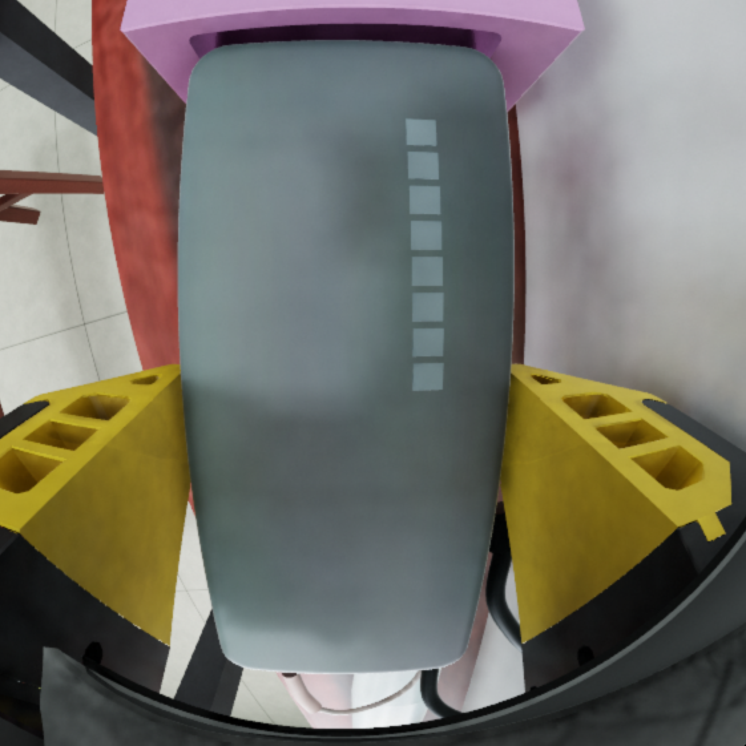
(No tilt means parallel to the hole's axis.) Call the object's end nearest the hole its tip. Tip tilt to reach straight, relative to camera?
2° away from the camera.
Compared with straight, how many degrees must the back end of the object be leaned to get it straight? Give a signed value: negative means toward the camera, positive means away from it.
-2°
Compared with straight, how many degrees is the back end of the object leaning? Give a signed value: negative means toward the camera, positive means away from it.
+2°
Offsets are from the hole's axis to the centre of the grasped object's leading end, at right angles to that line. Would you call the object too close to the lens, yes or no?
No
